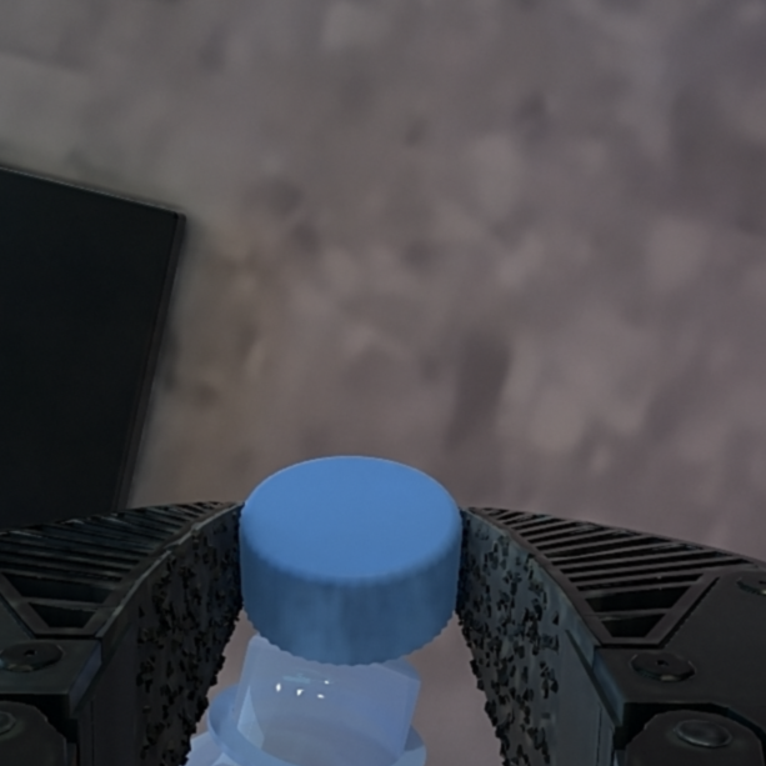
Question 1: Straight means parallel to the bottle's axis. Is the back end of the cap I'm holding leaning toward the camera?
Yes.
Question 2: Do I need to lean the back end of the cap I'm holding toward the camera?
No.
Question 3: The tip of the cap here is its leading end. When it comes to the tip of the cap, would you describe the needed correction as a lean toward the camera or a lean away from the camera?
Toward
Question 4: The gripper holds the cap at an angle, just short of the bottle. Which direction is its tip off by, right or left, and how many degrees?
Right, 9.9 degrees
